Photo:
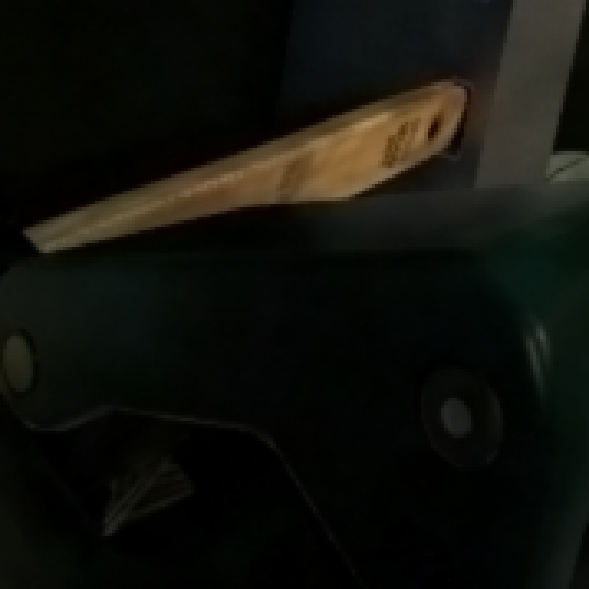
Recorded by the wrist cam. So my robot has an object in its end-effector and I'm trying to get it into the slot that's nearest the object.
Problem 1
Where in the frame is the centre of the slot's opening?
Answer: (454, 119)
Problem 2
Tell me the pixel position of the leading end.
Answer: (453, 110)
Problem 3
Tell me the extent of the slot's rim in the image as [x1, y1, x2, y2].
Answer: [436, 79, 472, 158]
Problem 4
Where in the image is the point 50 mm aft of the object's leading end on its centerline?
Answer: (369, 146)
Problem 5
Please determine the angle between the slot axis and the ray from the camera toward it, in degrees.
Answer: 38.3°
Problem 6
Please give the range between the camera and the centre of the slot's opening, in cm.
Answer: 26.8 cm
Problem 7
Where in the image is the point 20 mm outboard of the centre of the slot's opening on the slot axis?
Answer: (412, 128)
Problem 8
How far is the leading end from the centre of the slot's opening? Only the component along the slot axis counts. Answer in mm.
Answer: 1.1 mm
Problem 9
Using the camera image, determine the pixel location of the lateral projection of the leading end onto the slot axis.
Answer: (452, 119)
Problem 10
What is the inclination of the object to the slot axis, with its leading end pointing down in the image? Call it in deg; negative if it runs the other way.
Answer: -5.1
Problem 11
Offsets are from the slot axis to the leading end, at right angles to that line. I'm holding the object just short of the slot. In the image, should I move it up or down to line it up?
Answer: down
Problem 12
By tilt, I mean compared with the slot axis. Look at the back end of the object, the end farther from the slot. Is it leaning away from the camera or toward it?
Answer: Toward it
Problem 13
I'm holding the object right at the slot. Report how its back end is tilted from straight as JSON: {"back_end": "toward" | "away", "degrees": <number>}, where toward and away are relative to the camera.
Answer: {"back_end": "toward", "degrees": 10.9}
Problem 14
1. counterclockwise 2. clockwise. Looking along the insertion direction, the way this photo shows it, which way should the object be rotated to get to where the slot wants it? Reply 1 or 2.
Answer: 1
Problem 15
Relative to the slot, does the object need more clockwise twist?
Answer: No.
